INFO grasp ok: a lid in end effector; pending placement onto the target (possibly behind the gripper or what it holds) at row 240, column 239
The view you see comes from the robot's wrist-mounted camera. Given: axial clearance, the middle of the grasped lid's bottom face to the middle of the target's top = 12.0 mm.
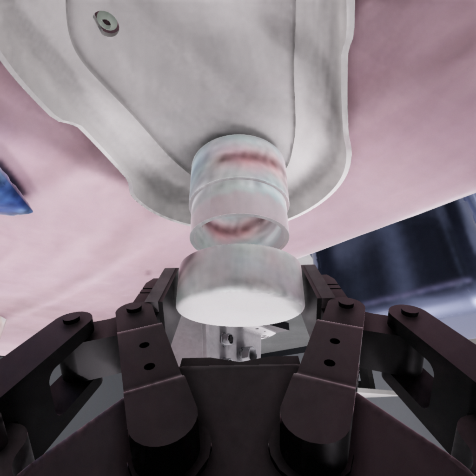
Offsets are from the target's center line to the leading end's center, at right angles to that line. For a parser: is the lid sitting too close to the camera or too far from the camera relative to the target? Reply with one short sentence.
It is too far from the camera.
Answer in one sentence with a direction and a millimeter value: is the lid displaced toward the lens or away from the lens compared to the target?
It is displaced 7.4 mm away from the lens.
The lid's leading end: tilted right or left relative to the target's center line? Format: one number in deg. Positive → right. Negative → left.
0
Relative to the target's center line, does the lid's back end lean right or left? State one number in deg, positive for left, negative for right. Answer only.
0
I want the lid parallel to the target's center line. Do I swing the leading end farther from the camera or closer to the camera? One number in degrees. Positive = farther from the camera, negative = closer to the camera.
0
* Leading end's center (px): (240, 271)
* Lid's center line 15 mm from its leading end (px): (240, 302)
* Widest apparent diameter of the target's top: 99 px
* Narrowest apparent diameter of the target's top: 47 px
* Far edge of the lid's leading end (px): (240, 291)
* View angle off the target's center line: 62°
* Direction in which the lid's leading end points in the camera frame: [0.00, -0.88, 0.48]
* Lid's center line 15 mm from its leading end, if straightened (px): (240, 302)
